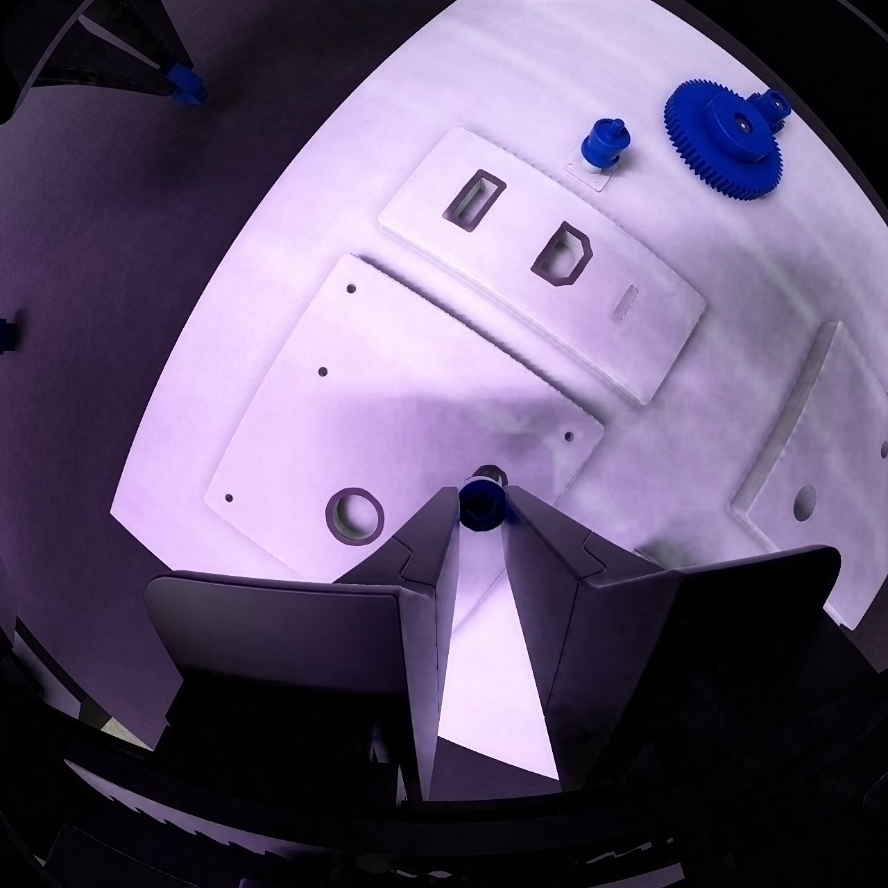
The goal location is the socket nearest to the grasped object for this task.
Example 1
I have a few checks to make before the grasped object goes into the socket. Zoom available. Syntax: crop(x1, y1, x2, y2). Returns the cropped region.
crop(430, 440, 550, 560)
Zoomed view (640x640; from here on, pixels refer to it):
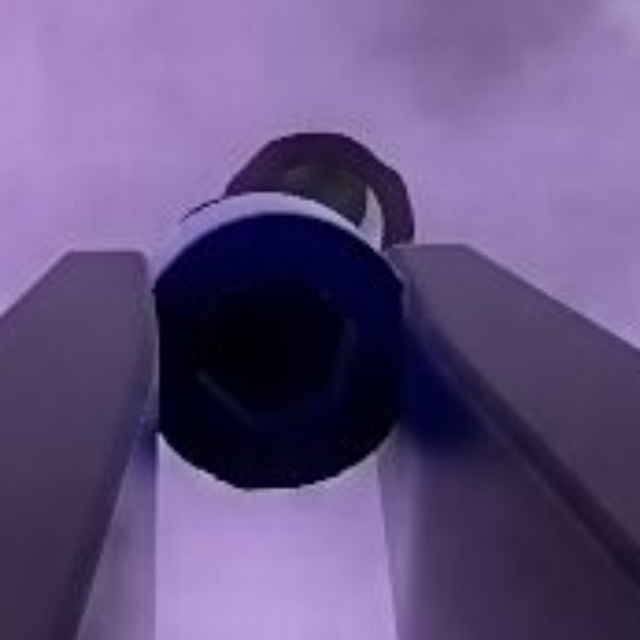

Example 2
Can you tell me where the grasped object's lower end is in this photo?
(233, 267)

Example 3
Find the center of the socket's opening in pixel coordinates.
(316, 231)

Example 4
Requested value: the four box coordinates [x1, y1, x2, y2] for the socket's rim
[248, 164, 384, 297]

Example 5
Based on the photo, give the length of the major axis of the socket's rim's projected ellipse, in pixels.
137 px

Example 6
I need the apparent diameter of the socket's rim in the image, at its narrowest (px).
131 px

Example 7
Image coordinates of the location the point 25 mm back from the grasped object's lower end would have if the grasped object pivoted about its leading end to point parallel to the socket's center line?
(261, 398)

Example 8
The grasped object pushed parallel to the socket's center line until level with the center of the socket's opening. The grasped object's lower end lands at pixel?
(221, 208)

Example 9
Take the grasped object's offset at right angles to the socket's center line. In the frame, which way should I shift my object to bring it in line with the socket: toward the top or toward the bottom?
bottom

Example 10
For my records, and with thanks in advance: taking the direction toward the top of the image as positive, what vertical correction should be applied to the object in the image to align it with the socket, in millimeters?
-1.5 mm

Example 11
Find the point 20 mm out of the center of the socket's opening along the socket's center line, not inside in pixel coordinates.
(347, 314)

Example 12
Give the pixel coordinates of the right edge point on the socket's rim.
(384, 231)

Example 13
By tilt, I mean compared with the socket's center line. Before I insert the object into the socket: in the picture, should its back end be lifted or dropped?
Dropped

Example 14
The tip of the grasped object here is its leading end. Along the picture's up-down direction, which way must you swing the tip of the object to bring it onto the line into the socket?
Upward

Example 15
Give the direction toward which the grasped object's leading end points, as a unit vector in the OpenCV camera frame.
[0.00, -0.03, 1.00]

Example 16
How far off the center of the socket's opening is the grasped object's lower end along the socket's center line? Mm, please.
Unclear from nearly end-on: probably 13 to 29 mm. A look from the side would settle it.

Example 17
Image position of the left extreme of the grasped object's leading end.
(160, 267)

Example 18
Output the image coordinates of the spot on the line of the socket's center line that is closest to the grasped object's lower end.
(339, 292)
